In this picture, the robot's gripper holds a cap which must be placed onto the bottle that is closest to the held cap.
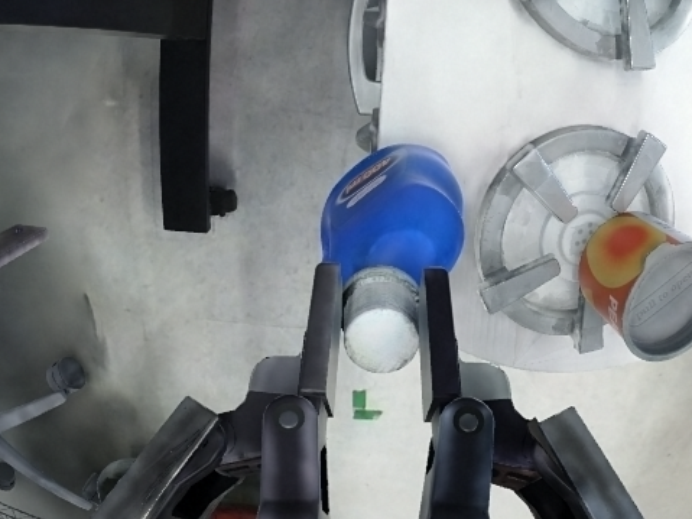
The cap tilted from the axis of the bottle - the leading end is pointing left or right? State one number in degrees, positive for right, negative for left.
+0.7
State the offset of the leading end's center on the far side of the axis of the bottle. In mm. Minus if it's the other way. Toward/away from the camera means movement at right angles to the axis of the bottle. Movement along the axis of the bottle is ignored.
-1
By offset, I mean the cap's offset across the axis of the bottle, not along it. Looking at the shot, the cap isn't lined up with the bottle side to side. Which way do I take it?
Right
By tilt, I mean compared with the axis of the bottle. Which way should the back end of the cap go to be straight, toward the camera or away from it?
Away from the camera, by 3.7°.
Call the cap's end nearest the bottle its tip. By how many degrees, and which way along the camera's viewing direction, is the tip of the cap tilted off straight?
3.7° away from the camera
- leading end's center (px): (380, 304)
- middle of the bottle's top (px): (393, 276)
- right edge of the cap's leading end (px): (422, 300)
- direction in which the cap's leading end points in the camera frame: [0.00, -0.18, 0.98]
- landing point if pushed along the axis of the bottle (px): (379, 276)
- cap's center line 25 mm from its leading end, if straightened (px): (383, 348)
